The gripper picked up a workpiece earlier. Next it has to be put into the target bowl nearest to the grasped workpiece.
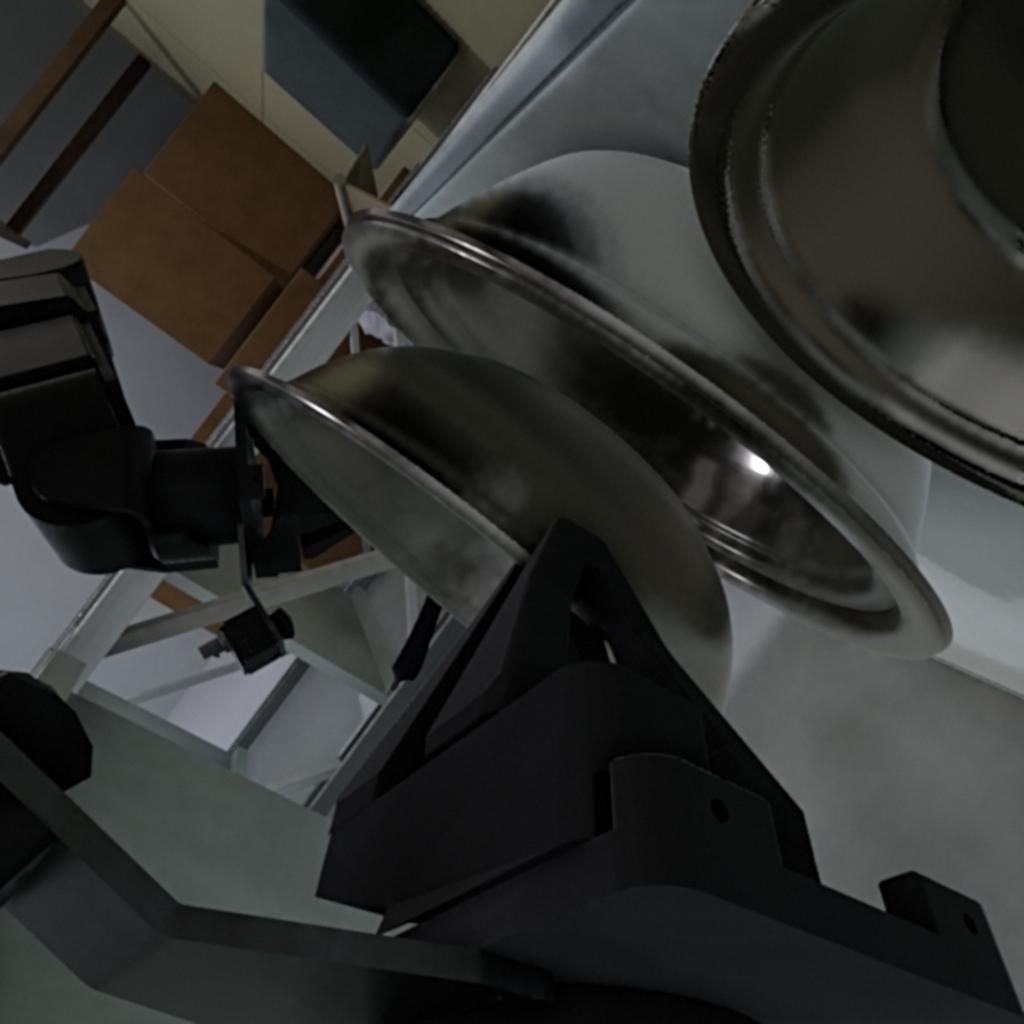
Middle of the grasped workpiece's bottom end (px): [565, 476]
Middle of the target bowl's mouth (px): [614, 459]
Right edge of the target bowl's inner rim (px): [864, 640]
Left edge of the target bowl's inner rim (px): [375, 285]
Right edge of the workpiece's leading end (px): [699, 583]
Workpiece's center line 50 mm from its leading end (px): [482, 579]
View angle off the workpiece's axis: 71°
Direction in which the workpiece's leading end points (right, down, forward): [0.62, -0.75, 0.24]
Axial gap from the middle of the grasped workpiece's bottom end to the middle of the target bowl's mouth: 16.9 mm
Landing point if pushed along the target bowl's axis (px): [592, 440]
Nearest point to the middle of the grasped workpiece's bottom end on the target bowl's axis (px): [588, 495]

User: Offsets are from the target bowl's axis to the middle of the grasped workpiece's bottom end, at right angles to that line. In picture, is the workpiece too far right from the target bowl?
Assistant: No

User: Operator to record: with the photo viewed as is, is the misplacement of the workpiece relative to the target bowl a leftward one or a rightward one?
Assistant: Leftward

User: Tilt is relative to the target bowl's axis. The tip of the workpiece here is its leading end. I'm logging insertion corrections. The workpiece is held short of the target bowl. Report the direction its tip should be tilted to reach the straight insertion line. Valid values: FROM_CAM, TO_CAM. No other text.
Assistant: TO_CAM

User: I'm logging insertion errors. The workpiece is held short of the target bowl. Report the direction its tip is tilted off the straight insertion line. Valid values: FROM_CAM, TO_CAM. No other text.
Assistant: FROM_CAM

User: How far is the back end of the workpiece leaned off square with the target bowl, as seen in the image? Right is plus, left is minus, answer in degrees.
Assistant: -2°

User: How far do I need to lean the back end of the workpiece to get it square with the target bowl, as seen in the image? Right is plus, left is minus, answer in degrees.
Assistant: 2°

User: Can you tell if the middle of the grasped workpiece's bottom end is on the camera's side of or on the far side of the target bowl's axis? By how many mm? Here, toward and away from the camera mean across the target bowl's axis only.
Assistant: Unclear from this view: probably between 11.0 mm to the camera's side and 1.0 mm to the camera's side. I'd look again from closer, or from another side.
